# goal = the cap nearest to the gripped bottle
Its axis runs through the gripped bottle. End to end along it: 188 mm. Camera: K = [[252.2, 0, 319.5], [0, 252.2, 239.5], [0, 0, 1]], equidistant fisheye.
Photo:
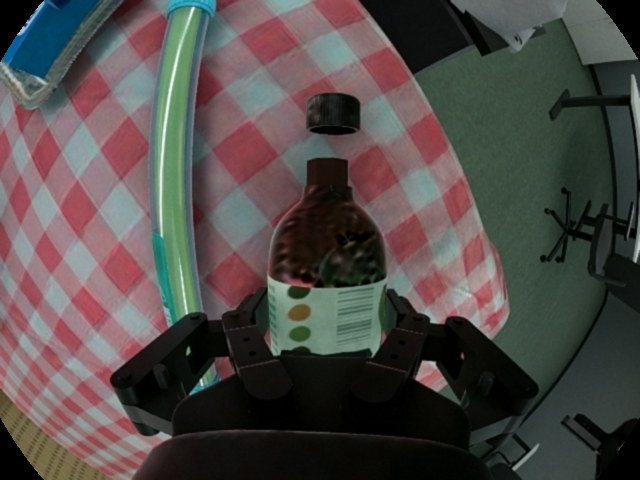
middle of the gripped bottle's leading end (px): (328, 161)
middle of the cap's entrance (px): (332, 130)
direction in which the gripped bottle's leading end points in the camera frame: [0.01, -0.99, -0.10]

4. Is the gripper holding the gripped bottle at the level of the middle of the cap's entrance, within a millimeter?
no
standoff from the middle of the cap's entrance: 16.5 mm
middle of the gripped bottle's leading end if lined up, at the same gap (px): (332, 161)
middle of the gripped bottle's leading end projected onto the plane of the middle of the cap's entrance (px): (328, 132)

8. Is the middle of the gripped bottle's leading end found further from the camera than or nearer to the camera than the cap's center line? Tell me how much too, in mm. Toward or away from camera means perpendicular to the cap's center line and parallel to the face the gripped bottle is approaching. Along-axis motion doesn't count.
Can't tell exactly from this view: somewhere between 1.0 mm nearer and 11.0 mm further. A closer look or another angle would help.

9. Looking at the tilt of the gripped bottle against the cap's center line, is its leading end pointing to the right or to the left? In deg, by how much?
left, 1 deg

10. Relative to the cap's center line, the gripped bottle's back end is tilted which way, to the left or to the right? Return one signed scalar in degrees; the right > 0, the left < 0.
1

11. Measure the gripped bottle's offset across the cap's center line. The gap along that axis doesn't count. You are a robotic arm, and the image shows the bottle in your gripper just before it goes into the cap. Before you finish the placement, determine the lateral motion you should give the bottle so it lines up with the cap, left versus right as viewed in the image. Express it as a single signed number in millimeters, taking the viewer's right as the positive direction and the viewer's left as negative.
+2.2 mm

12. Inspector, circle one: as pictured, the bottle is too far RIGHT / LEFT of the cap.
Left

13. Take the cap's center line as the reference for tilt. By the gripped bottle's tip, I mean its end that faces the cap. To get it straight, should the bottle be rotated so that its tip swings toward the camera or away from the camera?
Toward the camera
